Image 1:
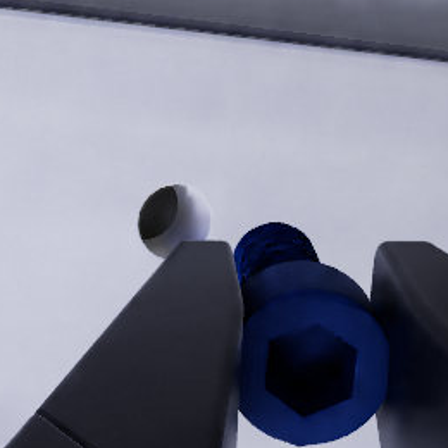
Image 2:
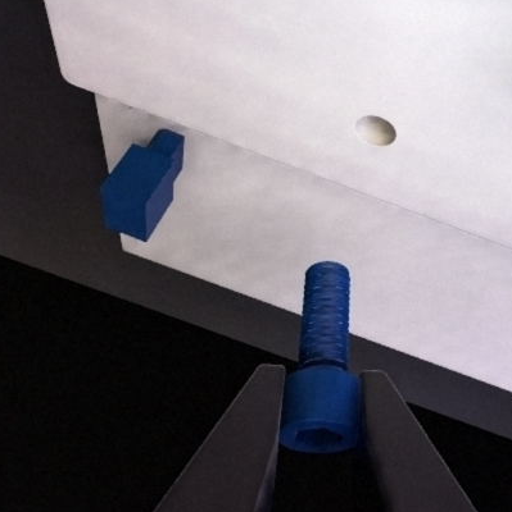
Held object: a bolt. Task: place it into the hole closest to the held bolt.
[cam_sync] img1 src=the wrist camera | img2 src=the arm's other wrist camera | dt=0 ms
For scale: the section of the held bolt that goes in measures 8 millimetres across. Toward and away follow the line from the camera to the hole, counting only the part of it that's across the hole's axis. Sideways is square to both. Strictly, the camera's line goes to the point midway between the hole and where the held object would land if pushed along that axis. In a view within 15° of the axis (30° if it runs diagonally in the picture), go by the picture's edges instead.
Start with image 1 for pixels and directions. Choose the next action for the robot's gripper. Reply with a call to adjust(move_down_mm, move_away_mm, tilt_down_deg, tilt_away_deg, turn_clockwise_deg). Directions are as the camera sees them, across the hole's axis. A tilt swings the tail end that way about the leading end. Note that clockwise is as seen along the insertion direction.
adjust(1.2, 1.4, -12, 10, 0)
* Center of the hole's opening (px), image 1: (175, 222)
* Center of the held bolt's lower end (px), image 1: (273, 261)
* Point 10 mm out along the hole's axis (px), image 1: (199, 235)
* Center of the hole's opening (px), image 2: (375, 131)
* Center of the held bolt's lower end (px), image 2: (327, 274)
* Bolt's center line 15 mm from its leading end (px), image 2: (323, 352)
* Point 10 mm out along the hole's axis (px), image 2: (363, 165)
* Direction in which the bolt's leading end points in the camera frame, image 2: [-0.02, -0.71, 0.70]
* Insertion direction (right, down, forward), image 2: [0.25, -0.73, 0.64]
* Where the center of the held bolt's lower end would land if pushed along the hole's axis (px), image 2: (376, 137)
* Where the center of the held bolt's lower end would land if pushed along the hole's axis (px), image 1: (170, 208)
